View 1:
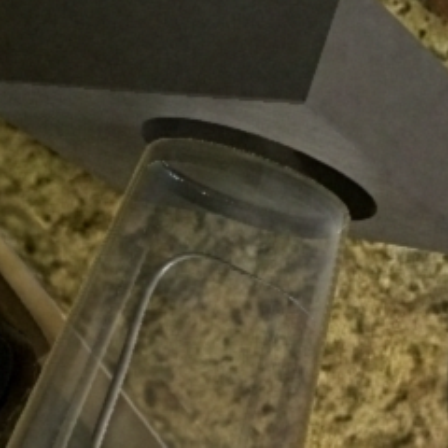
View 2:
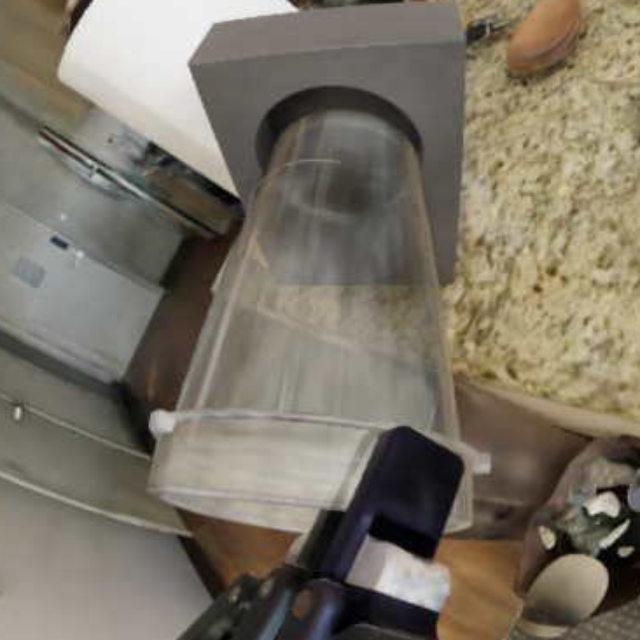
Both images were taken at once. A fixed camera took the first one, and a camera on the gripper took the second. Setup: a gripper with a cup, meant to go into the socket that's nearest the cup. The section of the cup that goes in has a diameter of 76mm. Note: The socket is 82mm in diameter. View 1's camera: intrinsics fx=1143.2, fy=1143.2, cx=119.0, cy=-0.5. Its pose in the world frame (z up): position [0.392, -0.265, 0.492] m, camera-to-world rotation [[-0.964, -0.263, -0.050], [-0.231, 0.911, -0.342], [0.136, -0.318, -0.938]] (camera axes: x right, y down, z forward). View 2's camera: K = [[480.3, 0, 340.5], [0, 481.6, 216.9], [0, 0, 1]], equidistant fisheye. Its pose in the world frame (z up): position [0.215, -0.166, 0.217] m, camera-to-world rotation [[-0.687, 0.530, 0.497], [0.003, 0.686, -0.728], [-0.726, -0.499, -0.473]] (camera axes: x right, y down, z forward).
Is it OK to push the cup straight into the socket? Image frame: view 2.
Not yet. Move the cup 3.5 mm left and 3.6 mm toward the camera. Then slide it straight in.

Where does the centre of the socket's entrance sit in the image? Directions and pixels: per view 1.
[255, 171]

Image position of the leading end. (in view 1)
[247, 178]

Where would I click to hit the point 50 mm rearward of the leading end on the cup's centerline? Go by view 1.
[200, 323]

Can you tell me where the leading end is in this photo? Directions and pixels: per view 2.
[344, 166]

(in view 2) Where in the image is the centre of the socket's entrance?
[338, 157]

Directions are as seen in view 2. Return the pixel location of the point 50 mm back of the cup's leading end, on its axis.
[336, 248]

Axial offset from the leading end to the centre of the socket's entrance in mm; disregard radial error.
2.1 mm

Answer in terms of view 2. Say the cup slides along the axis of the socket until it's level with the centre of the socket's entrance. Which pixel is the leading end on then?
[344, 163]

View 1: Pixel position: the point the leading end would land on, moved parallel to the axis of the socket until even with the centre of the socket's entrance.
[249, 173]
